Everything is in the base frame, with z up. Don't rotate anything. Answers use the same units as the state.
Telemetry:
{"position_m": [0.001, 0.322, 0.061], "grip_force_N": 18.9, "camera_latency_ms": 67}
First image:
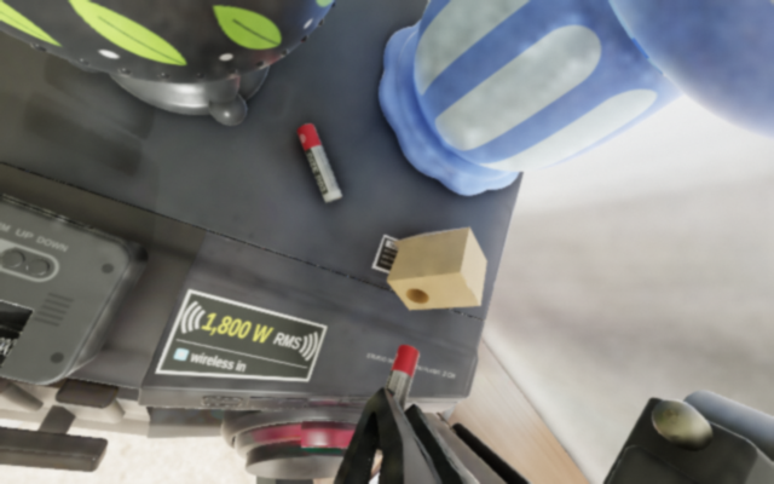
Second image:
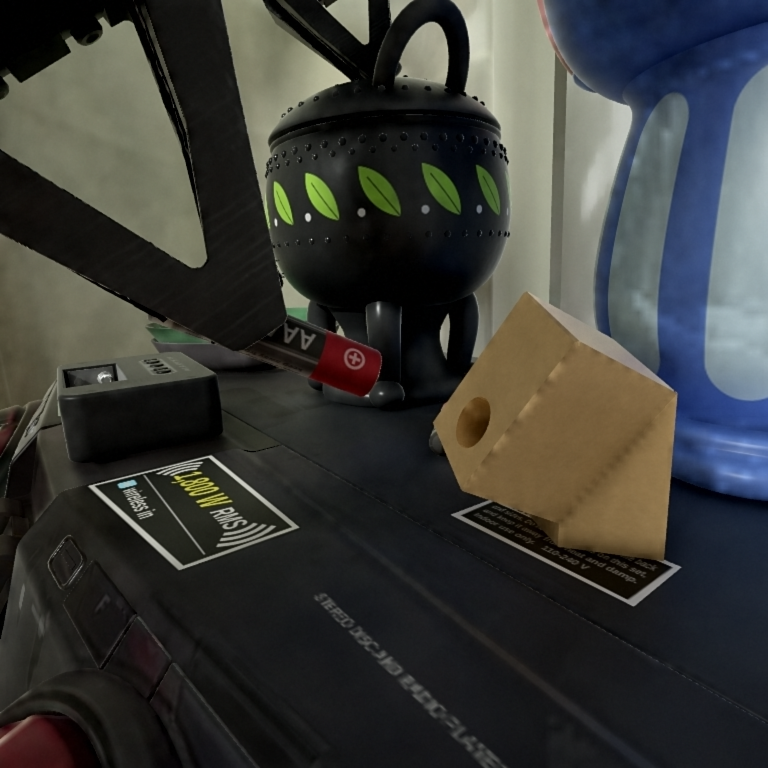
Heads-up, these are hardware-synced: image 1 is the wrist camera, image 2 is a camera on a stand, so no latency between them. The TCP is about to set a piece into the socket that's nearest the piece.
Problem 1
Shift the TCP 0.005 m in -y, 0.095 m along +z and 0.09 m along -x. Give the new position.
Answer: [-0.089, 0.317, 0.156]
